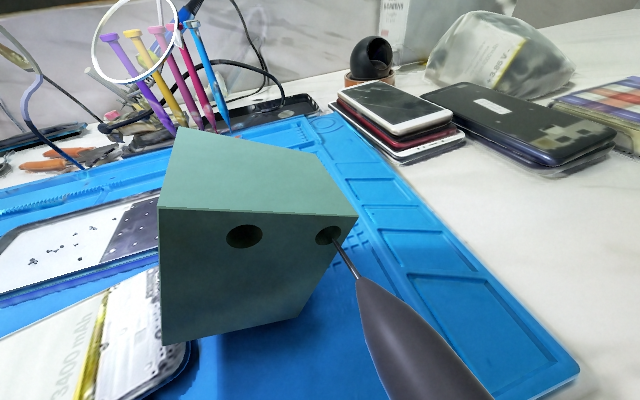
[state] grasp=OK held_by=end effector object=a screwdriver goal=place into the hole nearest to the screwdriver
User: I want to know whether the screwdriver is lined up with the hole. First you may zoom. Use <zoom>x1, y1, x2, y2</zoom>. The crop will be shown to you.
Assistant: <zoom>260, 180, 390, 310</zoom>
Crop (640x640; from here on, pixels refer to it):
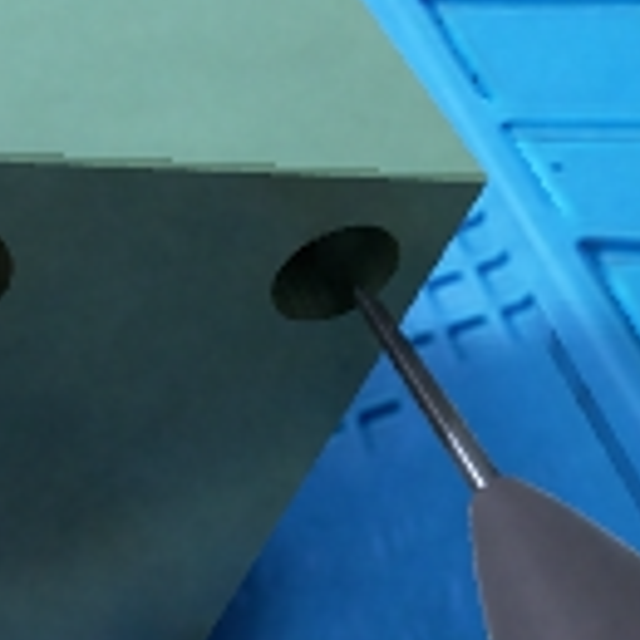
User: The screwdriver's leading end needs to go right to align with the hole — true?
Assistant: No
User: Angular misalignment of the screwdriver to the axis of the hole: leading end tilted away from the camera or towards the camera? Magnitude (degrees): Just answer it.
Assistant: Away, 19 deg
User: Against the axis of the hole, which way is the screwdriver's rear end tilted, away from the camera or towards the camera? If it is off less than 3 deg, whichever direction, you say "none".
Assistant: Towards
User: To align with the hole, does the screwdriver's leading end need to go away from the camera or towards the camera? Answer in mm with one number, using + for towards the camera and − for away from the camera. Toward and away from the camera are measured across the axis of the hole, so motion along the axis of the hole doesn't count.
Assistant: +1.4
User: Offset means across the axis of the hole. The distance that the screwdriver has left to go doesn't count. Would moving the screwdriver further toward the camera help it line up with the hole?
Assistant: Yes
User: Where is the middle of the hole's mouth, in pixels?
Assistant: (336, 275)
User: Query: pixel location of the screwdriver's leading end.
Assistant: (356, 285)
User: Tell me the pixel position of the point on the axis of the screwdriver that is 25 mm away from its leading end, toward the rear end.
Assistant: (510, 518)
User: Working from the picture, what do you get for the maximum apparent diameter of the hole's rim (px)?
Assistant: 140 px
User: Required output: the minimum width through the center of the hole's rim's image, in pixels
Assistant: 81 px
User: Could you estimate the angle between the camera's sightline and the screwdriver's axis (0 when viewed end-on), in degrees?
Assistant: 38 deg
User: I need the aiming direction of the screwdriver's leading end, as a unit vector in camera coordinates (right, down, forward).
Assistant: [-0.29, -0.36, 0.89]
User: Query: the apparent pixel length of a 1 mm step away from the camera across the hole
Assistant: 7.6
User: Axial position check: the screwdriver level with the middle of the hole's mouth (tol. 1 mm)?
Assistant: Yes
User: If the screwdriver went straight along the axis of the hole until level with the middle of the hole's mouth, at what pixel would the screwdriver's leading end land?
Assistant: (352, 278)
